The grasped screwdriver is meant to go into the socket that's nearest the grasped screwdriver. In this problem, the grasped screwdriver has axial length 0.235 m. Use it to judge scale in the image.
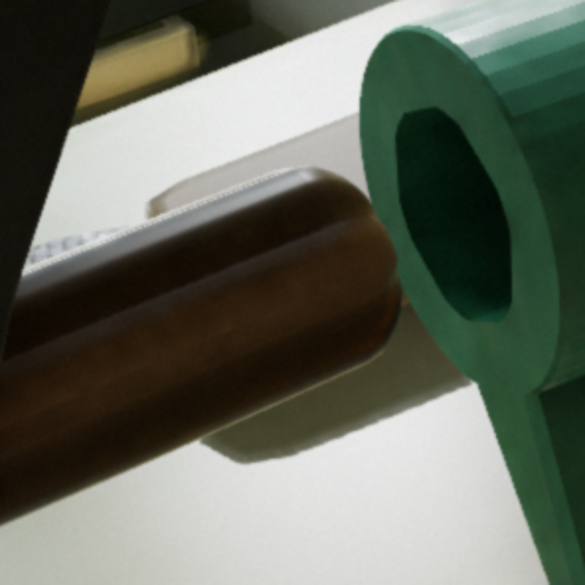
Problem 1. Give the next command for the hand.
Swing the grasped screwdriver's tail end 5° toward the top of the picture and 3° to the near side, pivoting on its leading end. Shift the grasped screwdriver 4.5 mm to the far side. Then guide it straight in.
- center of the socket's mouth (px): [451, 216]
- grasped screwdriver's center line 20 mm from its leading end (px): [209, 315]
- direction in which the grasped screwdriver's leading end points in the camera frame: [0.89, -0.41, 0.19]
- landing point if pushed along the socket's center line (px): [466, 205]
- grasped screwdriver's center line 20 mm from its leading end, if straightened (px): [205, 299]
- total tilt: 6°
